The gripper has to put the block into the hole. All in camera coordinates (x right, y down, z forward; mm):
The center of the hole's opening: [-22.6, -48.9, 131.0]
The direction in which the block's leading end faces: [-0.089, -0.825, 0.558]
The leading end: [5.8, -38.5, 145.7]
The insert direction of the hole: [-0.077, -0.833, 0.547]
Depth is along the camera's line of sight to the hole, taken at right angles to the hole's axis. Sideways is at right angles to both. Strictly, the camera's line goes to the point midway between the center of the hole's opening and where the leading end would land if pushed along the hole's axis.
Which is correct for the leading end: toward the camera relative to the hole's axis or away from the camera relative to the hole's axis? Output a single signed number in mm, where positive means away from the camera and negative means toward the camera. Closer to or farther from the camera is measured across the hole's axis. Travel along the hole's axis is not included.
+18.2

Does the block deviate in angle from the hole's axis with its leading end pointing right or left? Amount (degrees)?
left, 0.7°

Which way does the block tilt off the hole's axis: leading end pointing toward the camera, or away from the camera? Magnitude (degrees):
away, 0.7°

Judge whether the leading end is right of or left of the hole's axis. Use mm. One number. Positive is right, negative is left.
+28.2
